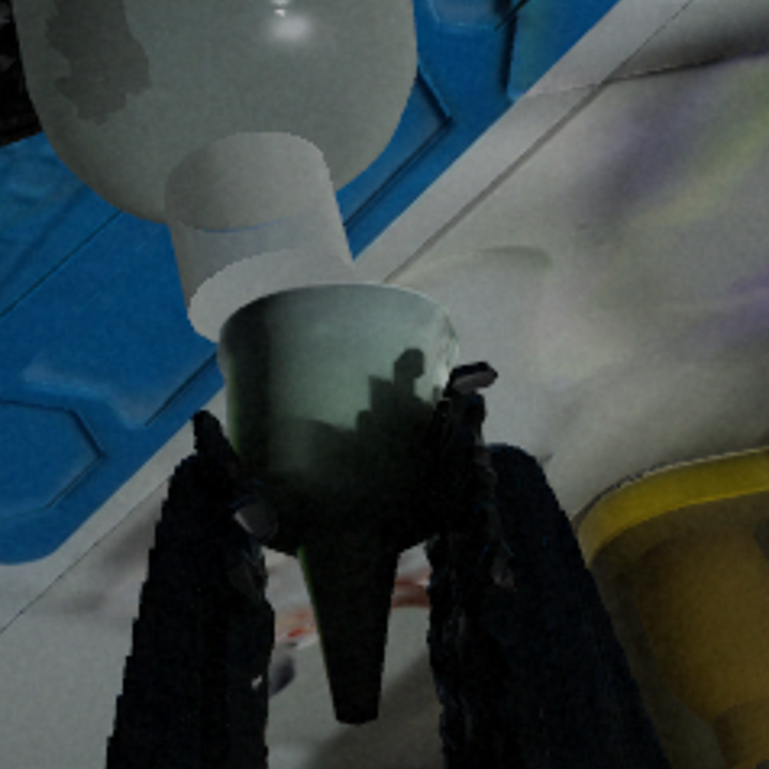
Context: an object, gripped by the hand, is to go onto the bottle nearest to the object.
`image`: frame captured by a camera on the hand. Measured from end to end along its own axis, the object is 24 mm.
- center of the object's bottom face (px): (336, 335)
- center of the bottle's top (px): (273, 300)
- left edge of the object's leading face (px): (216, 346)
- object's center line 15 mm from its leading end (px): (350, 568)
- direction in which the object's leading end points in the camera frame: [-0.06, -0.89, 0.45]
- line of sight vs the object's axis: 64°
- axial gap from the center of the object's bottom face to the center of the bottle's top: 4 mm
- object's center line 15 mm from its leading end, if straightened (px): (393, 552)
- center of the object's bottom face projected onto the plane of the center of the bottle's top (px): (323, 284)
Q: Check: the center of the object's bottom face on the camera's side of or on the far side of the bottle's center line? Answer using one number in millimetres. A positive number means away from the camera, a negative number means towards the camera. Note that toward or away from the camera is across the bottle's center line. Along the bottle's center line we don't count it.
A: 0
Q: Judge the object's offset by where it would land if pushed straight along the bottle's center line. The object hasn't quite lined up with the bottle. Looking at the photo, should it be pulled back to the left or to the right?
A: It should be pulled back to the left.
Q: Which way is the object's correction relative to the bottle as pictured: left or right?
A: Left
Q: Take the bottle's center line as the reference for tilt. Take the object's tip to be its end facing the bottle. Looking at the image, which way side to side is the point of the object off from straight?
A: Right
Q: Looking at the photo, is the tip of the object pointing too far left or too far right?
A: It's pointing too far right.
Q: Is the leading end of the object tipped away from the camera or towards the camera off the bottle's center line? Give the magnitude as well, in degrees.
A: 5° towards
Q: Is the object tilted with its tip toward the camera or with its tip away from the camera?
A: It's tilted 5° with its tip toward the camera.
